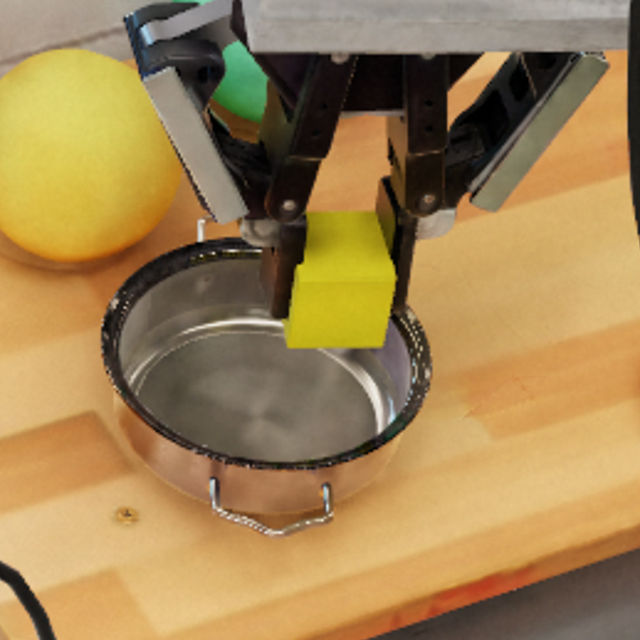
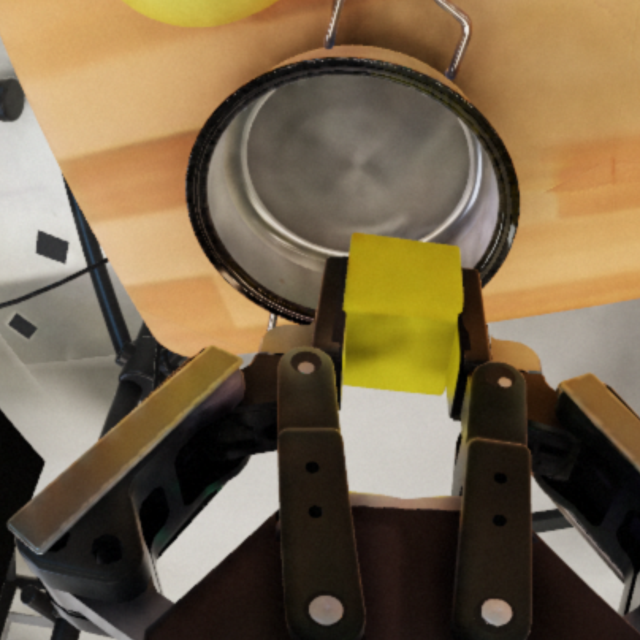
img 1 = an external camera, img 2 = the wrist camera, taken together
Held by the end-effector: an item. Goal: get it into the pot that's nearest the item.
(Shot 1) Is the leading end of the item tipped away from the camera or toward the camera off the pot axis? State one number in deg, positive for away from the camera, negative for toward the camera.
1
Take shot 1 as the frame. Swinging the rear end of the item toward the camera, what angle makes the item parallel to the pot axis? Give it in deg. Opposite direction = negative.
-1
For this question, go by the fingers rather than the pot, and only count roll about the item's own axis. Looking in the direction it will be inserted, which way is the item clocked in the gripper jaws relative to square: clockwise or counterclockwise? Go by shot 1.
Clockwise
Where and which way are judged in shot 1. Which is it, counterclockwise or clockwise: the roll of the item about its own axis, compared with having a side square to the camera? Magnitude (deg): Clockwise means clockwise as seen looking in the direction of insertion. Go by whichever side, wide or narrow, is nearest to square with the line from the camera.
counterclockwise, 15 degrees
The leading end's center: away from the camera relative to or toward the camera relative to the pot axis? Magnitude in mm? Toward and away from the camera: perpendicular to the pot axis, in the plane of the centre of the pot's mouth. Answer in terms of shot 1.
toward, 1 mm
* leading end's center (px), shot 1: [328, 314]
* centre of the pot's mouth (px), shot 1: [267, 349]
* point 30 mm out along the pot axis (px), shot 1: [278, 277]
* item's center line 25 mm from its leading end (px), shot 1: [339, 254]
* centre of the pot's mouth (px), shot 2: [350, 216]
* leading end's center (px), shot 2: [398, 277]
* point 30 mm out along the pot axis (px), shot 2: [340, 285]
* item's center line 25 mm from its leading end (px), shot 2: [396, 344]
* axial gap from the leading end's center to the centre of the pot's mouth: 19 mm
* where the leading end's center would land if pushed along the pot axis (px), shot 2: [400, 235]
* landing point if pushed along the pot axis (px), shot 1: [320, 359]
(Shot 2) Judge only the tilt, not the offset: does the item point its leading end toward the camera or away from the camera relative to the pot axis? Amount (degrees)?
toward, 1 degree
